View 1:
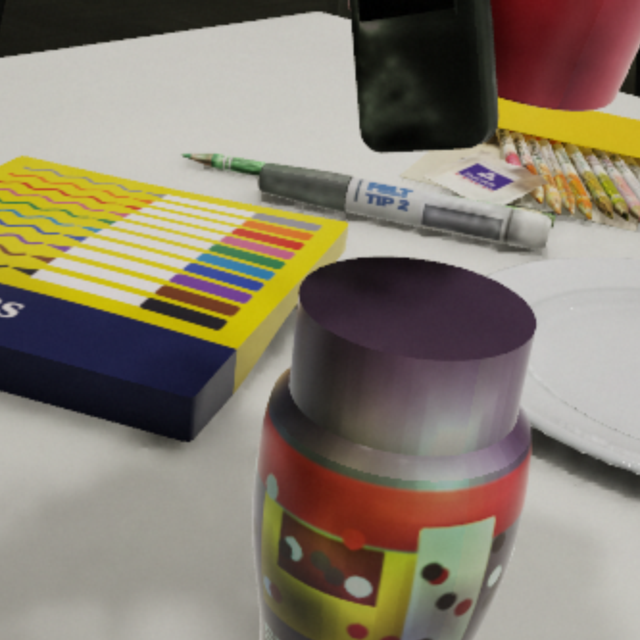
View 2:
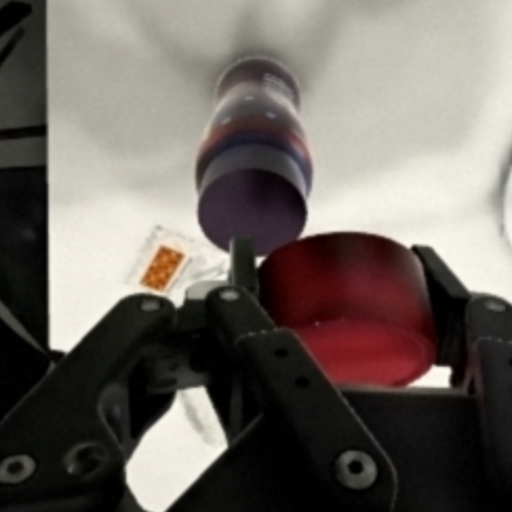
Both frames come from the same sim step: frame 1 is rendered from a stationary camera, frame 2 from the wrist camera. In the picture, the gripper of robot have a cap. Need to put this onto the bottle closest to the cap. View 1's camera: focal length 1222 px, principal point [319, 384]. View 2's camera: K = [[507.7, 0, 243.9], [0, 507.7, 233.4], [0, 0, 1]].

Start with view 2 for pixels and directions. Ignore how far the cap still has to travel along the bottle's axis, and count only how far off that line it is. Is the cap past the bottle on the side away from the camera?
No
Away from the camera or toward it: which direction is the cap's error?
Toward the camera.
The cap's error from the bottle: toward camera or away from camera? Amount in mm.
Toward camera, 1.2 mm.
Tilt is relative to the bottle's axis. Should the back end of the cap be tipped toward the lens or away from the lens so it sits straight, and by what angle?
Toward the lens, 12°
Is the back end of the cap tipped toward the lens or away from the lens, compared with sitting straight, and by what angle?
Away from the lens, 12°
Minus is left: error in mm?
26.8 mm
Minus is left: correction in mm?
-26.8 mm
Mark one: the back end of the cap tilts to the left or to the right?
left
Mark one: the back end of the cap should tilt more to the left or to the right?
right
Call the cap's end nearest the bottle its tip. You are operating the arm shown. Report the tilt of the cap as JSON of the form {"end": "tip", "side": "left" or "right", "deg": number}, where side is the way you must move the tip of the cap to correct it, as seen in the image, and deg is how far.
{"end": "tip", "side": "left", "deg": 2}
